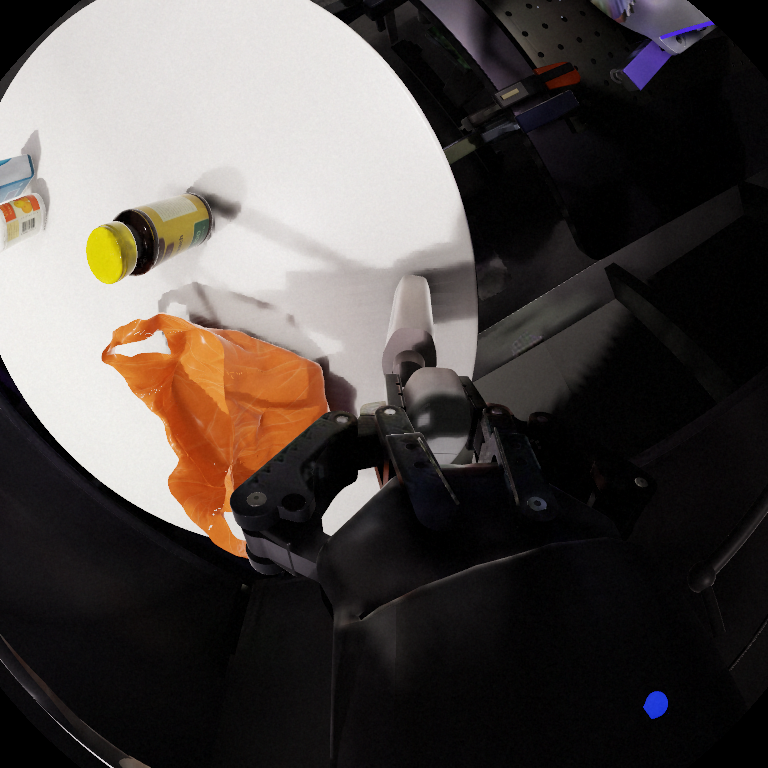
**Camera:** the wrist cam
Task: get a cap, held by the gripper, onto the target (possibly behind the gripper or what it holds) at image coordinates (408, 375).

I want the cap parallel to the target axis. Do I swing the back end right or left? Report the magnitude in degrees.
7.6° left

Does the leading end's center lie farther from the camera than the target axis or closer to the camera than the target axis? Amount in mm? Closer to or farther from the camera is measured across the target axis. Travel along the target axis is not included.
1 mm farther

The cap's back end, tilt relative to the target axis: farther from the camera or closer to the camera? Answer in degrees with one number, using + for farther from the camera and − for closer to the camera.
-1.2
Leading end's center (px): (429, 407)
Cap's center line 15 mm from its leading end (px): (434, 428)
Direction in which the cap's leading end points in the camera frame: [-0.03, -0.57, 0.82]
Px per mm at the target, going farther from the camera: 1.5

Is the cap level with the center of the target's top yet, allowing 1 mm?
No
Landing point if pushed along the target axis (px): (428, 377)
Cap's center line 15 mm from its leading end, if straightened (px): (429, 428)
